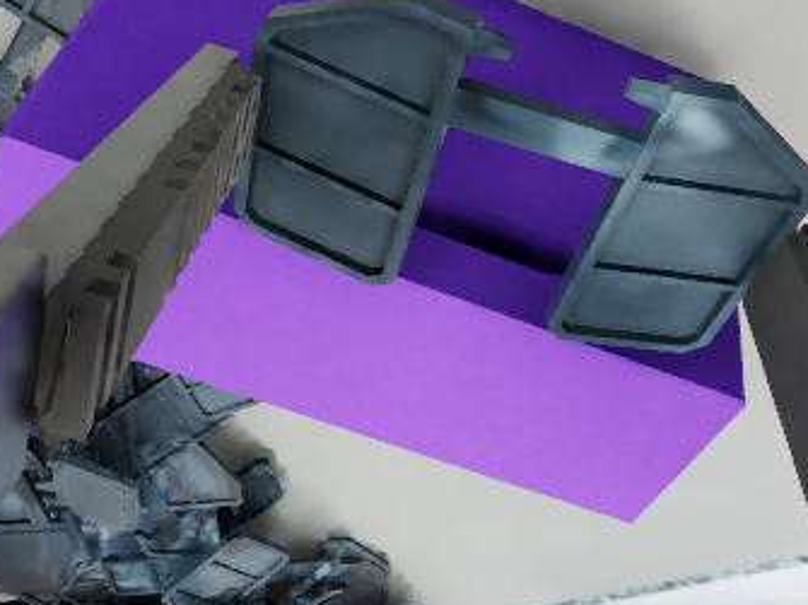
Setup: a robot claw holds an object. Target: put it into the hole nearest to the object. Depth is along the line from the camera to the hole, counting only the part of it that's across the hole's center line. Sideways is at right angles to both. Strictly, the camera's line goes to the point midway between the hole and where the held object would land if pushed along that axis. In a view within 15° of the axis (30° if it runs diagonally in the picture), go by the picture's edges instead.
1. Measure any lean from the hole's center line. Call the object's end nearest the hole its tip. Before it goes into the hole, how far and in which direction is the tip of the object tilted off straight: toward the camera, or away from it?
6° away from the camera
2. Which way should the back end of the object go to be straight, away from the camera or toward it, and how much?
Away from the camera, 6 degrees.
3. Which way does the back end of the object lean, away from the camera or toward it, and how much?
Toward the camera, 6 degrees.
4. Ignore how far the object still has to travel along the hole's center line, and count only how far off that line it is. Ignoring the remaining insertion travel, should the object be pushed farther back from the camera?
Yes.
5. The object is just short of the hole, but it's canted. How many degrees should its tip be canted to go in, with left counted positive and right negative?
+4°
